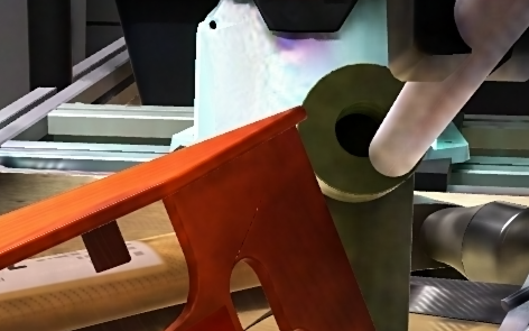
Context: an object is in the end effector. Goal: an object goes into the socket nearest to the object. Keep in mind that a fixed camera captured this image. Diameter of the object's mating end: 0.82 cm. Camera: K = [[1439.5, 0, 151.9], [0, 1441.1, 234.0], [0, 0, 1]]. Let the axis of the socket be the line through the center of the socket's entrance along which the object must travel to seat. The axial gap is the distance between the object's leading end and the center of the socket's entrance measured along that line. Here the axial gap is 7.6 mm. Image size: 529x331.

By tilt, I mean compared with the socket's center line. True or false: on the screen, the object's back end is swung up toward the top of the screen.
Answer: True

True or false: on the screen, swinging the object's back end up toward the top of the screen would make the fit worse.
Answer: True

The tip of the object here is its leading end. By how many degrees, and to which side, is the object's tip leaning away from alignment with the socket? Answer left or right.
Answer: 3 degrees, left

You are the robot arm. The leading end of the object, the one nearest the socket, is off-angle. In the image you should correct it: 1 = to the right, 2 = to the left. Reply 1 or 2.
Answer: 1

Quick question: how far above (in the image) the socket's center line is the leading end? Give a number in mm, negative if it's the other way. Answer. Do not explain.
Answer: -4.9

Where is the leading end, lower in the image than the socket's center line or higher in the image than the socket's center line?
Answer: lower

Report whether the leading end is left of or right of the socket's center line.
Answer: right

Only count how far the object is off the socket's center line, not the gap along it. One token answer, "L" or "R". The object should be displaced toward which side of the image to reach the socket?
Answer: L
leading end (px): (392,153)
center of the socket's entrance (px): (363,128)
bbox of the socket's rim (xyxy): [335, 100, 392, 157]
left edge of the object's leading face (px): (368,153)
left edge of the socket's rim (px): (335,128)
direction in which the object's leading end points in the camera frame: [0.03, 0.13, 0.99]
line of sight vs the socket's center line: 7°
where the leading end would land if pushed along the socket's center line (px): (389,156)
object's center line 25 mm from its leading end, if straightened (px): (407,139)
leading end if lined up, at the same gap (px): (366,124)
